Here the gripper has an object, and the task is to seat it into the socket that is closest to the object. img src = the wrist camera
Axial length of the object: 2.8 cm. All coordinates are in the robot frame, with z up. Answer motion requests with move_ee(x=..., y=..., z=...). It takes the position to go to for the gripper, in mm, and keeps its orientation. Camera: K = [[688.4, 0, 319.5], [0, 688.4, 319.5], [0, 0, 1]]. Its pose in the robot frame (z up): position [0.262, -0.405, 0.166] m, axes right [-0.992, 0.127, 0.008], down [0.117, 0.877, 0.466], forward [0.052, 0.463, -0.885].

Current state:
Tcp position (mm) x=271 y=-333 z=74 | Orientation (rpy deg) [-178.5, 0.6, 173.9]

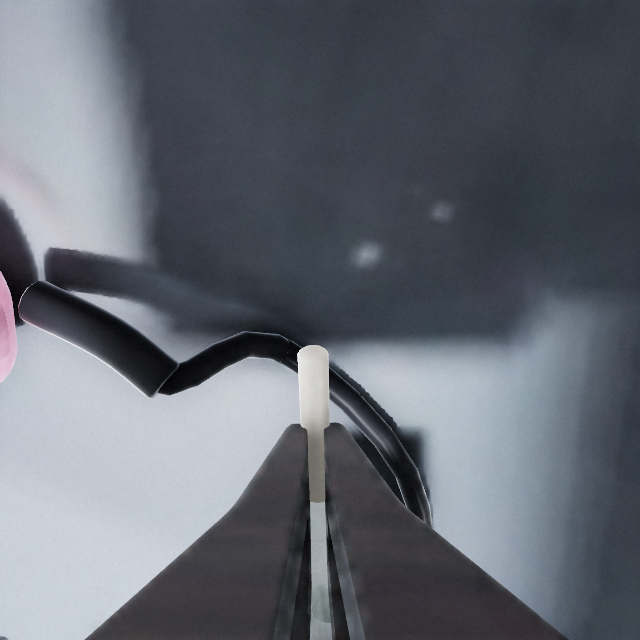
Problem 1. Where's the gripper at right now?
x=271 y=-333 z=74

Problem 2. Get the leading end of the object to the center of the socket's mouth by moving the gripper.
move_ee(x=272, y=-307, z=74)

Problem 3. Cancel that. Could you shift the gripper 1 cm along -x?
move_ee(x=261, y=-333, z=74)
